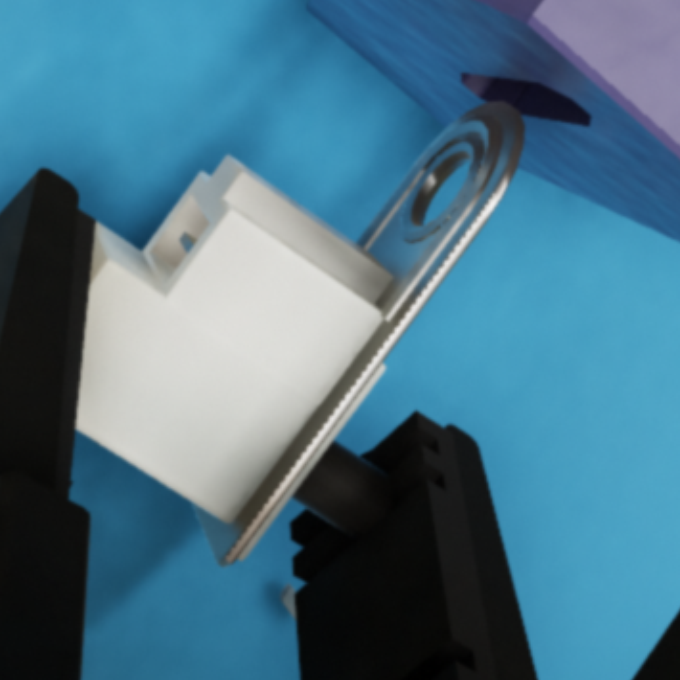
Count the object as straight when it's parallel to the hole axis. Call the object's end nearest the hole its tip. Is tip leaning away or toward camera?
toward
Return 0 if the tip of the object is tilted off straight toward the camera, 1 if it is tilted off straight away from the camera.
0
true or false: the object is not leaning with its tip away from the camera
true
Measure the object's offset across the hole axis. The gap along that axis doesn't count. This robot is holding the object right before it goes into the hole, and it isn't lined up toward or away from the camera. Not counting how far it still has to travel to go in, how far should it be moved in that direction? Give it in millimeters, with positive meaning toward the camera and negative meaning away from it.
+3 mm
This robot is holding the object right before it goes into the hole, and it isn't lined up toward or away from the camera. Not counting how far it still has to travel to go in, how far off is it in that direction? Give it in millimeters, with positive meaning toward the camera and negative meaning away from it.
-3 mm
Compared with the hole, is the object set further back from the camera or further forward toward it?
Further back
